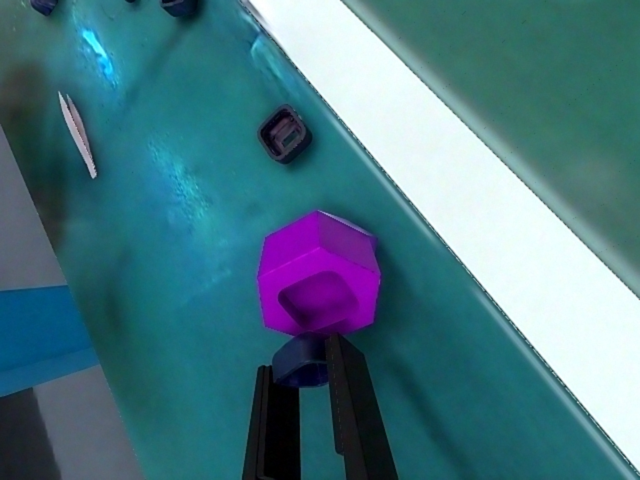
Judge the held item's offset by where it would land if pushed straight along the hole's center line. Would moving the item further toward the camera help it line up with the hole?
Yes
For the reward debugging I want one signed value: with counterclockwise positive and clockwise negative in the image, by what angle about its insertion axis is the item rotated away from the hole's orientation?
26°
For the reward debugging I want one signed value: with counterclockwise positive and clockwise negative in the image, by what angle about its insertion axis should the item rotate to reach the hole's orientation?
-26°
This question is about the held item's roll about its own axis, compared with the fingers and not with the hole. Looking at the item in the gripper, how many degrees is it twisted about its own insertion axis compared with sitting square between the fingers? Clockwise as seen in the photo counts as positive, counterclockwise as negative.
-21°
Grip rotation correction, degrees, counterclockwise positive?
-21°
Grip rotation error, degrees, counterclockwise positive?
+21°
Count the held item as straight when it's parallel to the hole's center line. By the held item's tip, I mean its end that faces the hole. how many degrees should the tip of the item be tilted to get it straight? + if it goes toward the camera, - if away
-14°
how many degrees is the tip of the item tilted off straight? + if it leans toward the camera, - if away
+14°
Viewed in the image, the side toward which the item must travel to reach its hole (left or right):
Right
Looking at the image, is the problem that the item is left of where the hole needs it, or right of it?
It's left of it.
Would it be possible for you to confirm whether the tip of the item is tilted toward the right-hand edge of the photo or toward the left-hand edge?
It is tilted toward the left-hand edge.
